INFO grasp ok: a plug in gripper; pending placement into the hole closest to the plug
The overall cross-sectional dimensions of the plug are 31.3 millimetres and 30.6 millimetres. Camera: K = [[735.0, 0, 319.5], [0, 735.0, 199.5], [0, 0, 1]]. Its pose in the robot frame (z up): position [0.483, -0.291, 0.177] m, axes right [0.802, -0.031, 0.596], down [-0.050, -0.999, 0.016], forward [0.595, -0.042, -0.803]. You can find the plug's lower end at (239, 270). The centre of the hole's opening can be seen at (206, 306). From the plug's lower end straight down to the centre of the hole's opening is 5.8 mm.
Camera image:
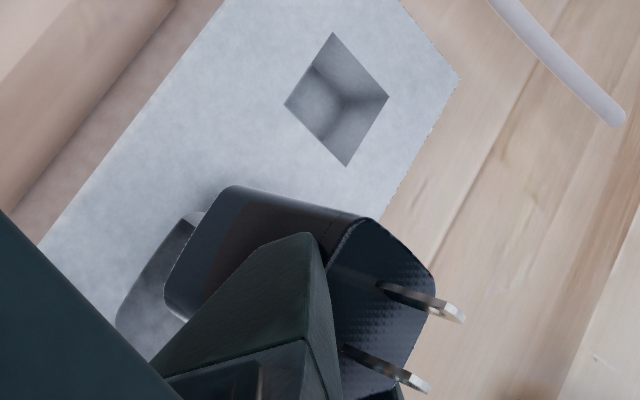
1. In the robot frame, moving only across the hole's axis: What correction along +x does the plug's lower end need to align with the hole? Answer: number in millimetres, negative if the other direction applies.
-5.1
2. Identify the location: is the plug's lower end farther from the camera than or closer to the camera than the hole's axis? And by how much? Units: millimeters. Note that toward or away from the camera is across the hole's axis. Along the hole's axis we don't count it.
2.4 mm farther
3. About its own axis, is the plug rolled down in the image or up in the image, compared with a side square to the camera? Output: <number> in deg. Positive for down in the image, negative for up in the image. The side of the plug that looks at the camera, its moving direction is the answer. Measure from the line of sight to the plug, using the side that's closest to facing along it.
-11
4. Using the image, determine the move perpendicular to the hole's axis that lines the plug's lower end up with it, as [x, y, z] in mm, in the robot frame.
[-5.1, -7.8, 0.0]
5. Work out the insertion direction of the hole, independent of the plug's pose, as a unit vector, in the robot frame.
[0.00, 0.00, -1.00]
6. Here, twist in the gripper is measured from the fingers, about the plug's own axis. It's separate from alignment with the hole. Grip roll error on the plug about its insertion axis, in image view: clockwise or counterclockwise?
counterclockwise
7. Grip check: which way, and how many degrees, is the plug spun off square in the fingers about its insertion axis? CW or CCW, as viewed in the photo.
CCW 14°
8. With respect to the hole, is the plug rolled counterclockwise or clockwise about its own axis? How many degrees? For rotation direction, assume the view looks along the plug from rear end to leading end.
5° counterclockwise
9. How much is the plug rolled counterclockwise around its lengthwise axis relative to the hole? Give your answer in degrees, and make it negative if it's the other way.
5
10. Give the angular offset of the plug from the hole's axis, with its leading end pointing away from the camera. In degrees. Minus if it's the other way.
-9
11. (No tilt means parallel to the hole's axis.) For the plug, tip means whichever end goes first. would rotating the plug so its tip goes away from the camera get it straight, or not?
yes
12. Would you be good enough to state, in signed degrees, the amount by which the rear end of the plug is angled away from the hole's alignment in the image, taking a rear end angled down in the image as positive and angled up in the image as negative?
+7°
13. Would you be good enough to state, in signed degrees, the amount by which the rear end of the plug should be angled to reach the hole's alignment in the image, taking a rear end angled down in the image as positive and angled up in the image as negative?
-7°
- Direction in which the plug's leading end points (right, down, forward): [-0.67, -0.17, 0.72]
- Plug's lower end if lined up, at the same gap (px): (219, 309)
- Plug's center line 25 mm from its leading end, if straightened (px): (308, 282)
